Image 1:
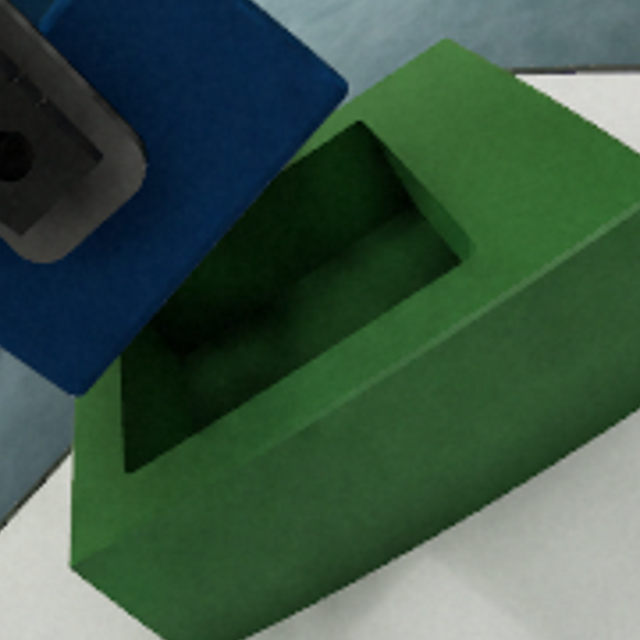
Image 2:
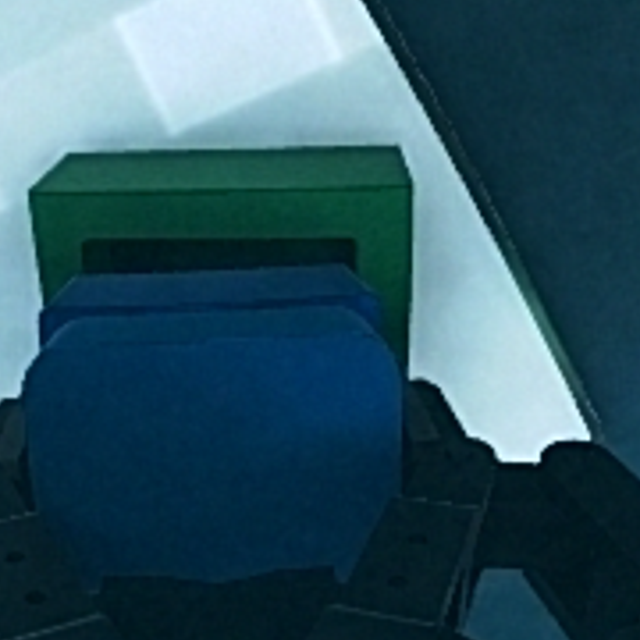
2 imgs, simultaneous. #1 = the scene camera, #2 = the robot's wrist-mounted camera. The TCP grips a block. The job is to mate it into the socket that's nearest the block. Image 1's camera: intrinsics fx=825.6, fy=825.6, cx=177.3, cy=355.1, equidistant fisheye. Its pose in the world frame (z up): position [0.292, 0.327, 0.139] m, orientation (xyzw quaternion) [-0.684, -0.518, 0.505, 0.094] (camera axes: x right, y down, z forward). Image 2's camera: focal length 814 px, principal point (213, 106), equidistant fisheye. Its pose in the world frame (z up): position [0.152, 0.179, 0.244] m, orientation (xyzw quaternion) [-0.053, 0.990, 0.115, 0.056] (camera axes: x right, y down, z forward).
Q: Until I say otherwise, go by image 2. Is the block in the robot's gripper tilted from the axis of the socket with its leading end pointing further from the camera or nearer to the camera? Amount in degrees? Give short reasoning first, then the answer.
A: If it were straight, the block would be seen about 34° from end-on
It's seen about 19° from end-on
Its back end leans 34 - 19 = 15° nearer to the camera, so its leading end points further from the camera
So: 15° further
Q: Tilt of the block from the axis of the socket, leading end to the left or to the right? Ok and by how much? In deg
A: 4° left
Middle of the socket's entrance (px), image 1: (260, 270)
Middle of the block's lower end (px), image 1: (205, 197)
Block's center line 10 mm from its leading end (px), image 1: (160, 163)
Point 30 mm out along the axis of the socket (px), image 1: (164, 149)
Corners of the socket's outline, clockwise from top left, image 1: (117, 286), (360, 118), (481, 249), (124, 478)
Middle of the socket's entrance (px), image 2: (223, 361)
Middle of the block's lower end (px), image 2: (215, 401)
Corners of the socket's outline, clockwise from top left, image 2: (79, 239), (358, 236), (354, 465), (109, 460)
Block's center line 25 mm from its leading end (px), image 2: (216, 440)
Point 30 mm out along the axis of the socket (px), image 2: (208, 429)
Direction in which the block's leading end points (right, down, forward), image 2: [0.00, 0.03, 1.00]
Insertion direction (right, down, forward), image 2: [0.12, -0.22, 0.97]
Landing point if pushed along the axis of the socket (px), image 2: (224, 362)
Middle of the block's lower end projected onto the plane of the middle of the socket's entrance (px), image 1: (261, 269)
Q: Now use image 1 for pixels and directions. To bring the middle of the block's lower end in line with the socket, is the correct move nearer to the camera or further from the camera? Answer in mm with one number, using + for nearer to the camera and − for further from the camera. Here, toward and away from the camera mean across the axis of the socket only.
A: 0.2
